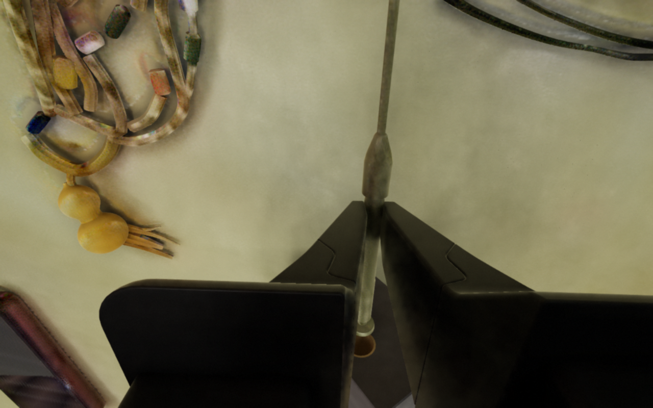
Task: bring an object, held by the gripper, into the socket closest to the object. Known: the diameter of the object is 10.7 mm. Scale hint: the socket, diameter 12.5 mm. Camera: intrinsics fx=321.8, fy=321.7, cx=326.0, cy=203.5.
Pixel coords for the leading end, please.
[361, 327]

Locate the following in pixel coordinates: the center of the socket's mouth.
[360, 343]

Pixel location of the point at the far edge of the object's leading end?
[362, 317]

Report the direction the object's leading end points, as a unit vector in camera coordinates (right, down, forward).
[0.00, 0.82, 0.57]

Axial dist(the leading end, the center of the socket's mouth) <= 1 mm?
no

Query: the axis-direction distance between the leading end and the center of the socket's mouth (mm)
12.5 mm

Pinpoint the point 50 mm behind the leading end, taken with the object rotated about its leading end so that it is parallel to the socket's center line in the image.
[369, 234]

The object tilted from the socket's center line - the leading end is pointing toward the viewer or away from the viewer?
away

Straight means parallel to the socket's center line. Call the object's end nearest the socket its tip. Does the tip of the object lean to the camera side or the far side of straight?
It leans to the far side, by 4.7°.

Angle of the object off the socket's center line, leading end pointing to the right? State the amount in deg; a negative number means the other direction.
-0.5

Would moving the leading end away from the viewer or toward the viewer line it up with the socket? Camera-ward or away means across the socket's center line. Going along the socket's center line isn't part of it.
away

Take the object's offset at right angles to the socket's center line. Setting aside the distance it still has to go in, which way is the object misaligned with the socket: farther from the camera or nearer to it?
Nearer
